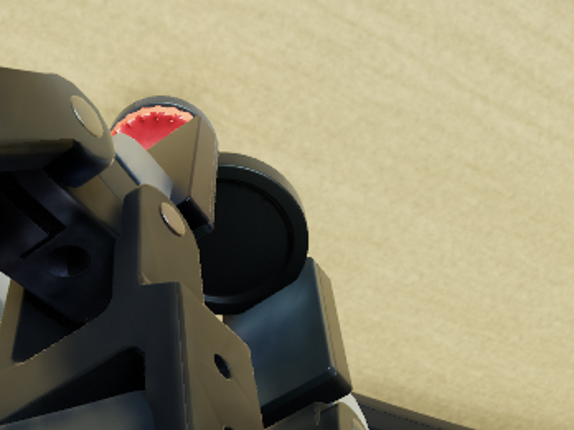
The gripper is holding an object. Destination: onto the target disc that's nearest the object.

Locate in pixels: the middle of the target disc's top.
(159, 169)
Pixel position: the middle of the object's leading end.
(223, 228)
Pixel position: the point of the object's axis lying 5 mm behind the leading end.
(222, 240)
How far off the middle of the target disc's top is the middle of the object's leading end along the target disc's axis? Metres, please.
0.0567 m
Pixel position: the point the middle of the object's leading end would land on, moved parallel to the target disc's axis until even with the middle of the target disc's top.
(214, 133)
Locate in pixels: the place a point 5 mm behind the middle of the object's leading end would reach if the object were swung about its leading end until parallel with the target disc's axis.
(224, 240)
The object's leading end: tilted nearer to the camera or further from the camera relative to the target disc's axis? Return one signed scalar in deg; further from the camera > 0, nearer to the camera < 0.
-1
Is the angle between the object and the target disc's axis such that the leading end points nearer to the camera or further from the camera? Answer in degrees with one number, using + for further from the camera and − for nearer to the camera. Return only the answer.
-1
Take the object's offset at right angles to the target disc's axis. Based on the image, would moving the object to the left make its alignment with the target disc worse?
No
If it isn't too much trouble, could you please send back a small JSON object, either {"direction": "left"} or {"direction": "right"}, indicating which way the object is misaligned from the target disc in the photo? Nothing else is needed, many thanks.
{"direction": "right"}
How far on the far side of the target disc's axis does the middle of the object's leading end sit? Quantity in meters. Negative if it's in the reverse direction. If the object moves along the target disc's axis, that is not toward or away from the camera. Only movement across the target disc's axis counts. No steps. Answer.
-0.0104
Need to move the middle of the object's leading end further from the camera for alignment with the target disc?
yes
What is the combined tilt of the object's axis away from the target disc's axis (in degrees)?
4 degrees
